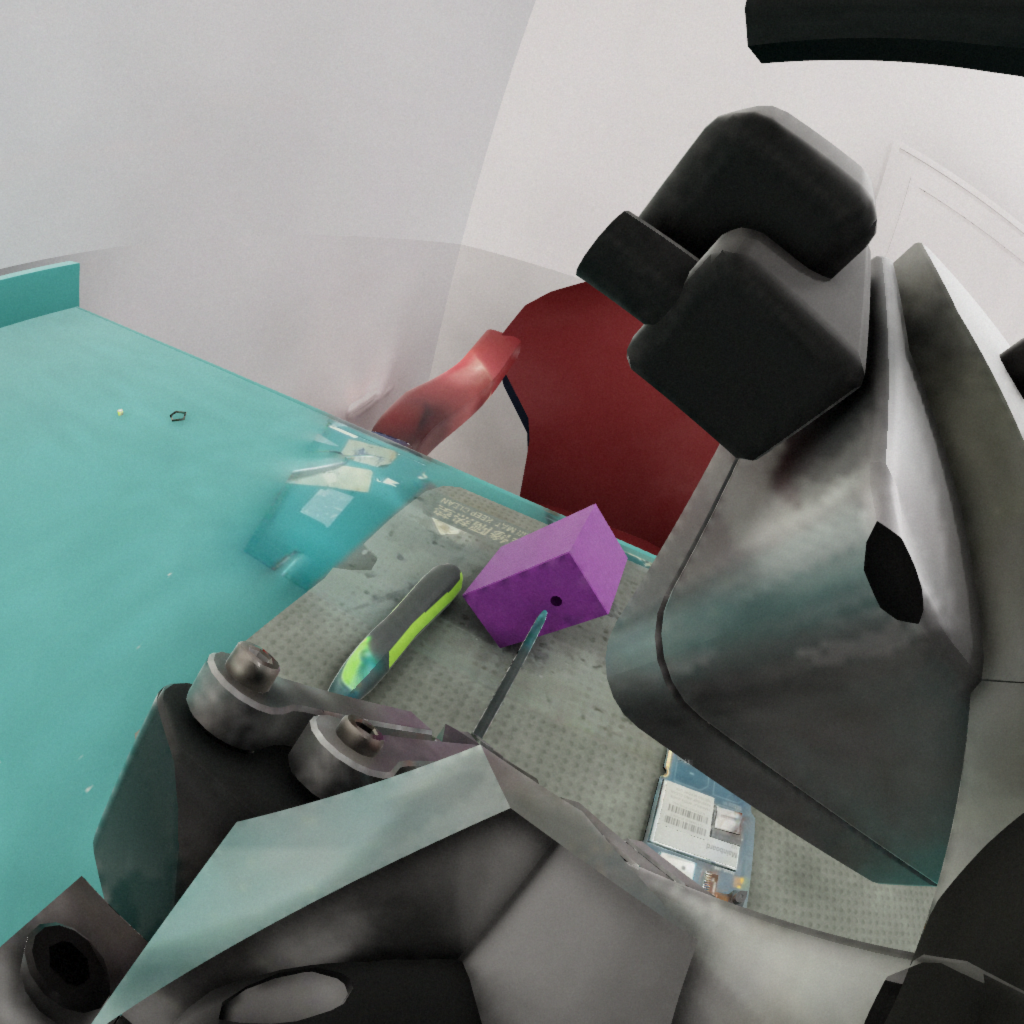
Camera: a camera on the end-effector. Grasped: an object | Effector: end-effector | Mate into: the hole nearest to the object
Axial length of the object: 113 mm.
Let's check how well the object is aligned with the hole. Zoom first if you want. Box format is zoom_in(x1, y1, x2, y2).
zoom_in(520, 570, 620, 670)
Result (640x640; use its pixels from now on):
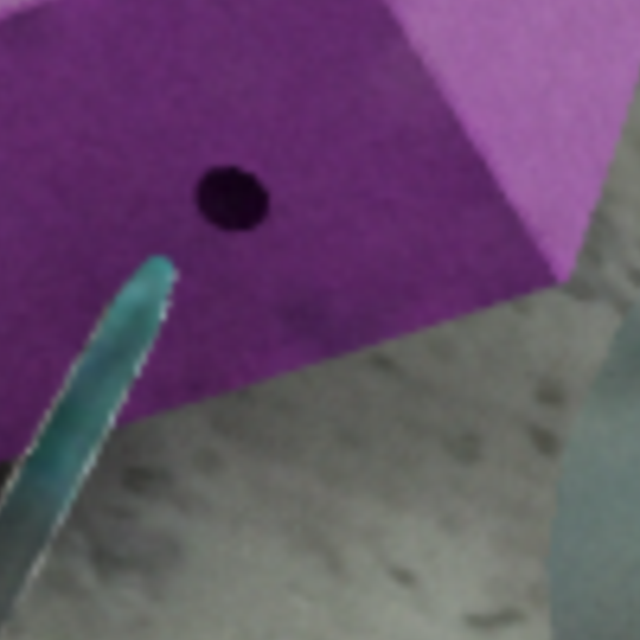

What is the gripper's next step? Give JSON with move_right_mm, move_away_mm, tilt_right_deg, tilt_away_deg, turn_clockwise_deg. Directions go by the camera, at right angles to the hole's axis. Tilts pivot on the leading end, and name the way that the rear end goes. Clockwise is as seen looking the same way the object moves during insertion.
{"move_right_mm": 1.9, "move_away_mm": -2.1, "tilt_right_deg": 0, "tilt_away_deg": -10, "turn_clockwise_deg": 0}
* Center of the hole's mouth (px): [231, 199]
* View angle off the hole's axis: 39°
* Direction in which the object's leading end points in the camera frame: [0.40, -0.55, 0.73]
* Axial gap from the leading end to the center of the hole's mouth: 6 mm
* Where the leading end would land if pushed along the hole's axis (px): [191, 208]
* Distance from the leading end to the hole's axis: 3 mm
